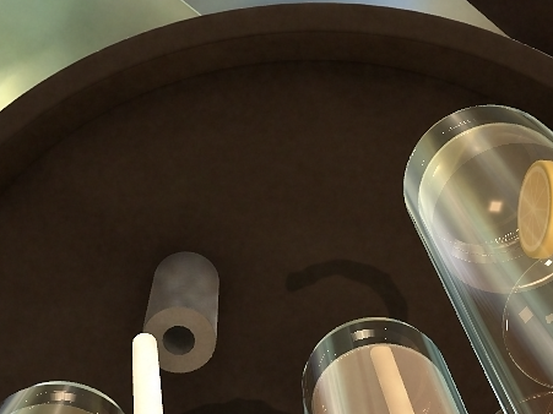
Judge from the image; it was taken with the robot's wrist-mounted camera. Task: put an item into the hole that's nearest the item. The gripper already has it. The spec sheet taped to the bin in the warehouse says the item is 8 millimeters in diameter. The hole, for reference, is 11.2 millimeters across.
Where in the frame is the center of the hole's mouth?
(178, 340)
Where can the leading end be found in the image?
(144, 344)
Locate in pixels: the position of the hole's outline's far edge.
(176, 355)
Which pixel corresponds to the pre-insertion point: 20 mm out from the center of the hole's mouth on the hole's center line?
(174, 370)
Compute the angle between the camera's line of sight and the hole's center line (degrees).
28
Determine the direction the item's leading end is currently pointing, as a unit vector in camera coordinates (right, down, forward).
[-0.10, -0.26, 0.96]
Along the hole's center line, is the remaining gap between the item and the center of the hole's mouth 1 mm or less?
no
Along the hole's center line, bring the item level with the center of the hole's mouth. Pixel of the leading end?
(146, 332)
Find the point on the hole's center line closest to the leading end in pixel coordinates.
(177, 352)
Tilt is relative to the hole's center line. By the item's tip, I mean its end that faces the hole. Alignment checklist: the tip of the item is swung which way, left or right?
left
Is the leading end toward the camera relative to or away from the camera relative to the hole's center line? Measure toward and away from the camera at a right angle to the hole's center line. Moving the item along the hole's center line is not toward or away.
toward
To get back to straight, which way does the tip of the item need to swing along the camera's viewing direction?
Toward the camera
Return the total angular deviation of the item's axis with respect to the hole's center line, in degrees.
8
